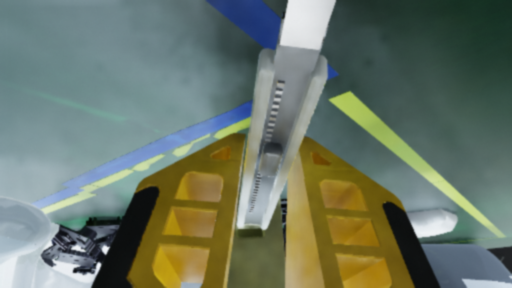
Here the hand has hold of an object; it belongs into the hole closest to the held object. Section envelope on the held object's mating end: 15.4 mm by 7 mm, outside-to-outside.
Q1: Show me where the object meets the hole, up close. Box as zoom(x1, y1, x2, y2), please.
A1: zoom(200, 160, 300, 260)
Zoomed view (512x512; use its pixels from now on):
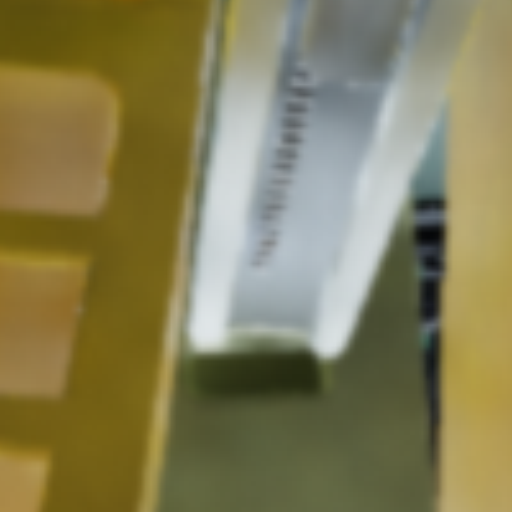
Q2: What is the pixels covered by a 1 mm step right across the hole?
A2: 9.2
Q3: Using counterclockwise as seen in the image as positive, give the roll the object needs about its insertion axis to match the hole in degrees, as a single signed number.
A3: 8
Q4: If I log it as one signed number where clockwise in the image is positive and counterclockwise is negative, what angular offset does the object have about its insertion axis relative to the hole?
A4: 8°
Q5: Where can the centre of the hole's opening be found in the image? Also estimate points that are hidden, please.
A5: (258, 361)
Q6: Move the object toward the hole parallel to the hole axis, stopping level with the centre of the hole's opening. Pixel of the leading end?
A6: (256, 361)
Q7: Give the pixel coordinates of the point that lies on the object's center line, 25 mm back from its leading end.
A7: (290, 230)
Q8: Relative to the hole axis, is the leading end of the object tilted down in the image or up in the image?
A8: Down
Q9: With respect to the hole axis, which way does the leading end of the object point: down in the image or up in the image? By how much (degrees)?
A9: Down, 6°
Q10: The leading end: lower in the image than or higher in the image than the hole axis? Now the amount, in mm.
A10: 0.0 mm
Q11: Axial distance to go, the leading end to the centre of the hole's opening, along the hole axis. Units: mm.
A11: Can't tell exactly from nearly end-on: about 13 to 34 mm. A look from the side would settle it.
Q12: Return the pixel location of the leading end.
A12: (267, 318)
